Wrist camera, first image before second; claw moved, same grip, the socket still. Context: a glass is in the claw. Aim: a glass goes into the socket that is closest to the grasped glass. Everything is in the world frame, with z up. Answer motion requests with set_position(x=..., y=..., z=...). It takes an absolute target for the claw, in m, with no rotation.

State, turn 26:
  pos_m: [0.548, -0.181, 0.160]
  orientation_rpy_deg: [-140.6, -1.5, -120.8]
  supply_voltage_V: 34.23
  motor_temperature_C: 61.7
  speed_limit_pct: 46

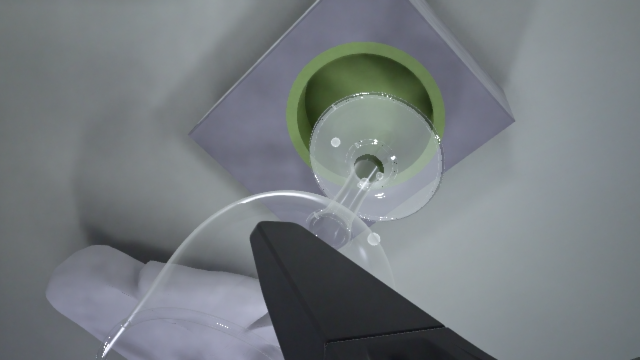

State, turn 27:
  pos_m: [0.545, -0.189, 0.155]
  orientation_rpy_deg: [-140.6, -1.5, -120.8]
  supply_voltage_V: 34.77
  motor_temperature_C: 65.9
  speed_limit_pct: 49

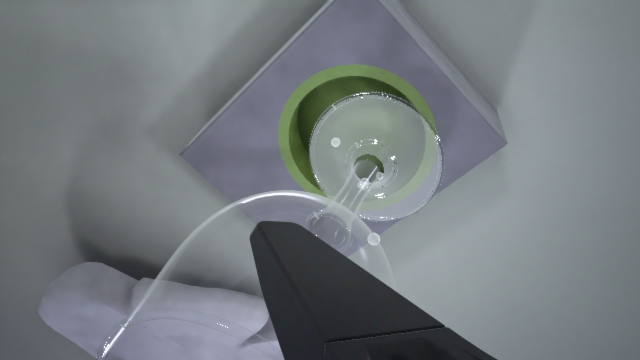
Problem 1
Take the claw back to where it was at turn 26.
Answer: set_position(x=0.548, y=-0.181, z=0.160)

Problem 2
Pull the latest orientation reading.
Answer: [-140.6, -1.5, -120.8]

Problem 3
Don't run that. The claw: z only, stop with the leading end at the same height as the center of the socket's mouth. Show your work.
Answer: Now at [0.545, -0.189, 0.155]
Move by [0.000, 0.000, -0.006]
x: 0.545 + 0.000 = 0.545
y: -0.189 + 0.000 = -0.189
z: 0.155 - 0.006 = 0.149
Answer: set_position(x=0.545, y=-0.189, z=0.149)

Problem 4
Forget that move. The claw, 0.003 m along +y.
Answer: set_position(x=0.545, y=-0.186, z=0.155)
